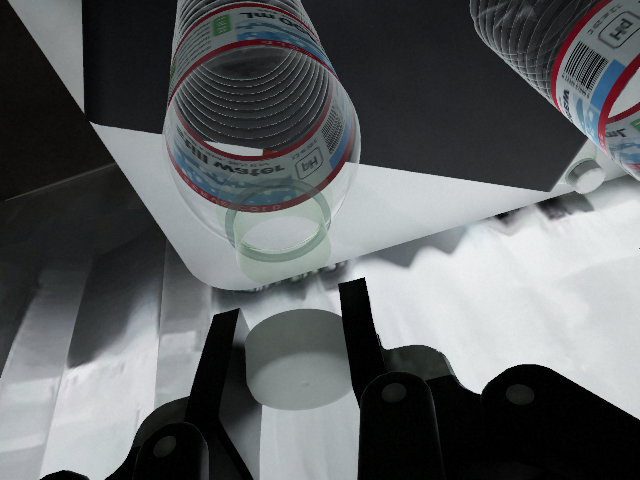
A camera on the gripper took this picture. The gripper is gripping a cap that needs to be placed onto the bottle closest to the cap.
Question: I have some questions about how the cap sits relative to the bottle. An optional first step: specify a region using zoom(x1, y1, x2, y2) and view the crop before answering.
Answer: zoom(120, 100, 460, 440)
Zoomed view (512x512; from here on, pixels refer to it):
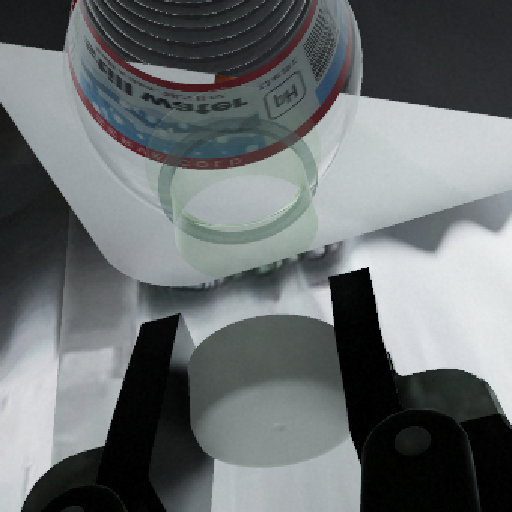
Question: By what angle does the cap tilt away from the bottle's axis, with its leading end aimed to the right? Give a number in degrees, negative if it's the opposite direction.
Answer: 3
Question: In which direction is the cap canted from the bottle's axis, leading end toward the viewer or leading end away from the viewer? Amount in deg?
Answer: 0°
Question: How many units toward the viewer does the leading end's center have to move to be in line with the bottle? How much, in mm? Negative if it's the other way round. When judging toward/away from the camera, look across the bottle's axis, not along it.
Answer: 16.6
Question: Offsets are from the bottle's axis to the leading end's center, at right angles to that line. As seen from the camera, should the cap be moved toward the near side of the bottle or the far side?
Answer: near
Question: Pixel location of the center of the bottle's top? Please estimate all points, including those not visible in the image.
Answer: (239, 188)
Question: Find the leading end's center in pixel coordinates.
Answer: (271, 367)
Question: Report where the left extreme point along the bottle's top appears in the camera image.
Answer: (159, 202)
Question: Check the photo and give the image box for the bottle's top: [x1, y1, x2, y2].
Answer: [157, 122, 317, 245]
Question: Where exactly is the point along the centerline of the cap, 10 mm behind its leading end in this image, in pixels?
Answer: (277, 421)
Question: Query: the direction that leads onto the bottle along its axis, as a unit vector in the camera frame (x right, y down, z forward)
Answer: [-0.18, -0.67, 0.72]
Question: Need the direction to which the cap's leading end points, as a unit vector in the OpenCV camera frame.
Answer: [-0.13, -0.68, 0.73]
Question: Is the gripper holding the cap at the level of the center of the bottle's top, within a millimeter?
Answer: no
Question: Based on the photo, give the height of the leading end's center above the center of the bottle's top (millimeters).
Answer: 26.8 mm
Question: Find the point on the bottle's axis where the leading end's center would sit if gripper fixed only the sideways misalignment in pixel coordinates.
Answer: (260, 303)
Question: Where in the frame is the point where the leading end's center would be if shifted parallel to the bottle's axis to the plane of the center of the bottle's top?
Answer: (250, 252)
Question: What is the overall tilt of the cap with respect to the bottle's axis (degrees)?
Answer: 3°
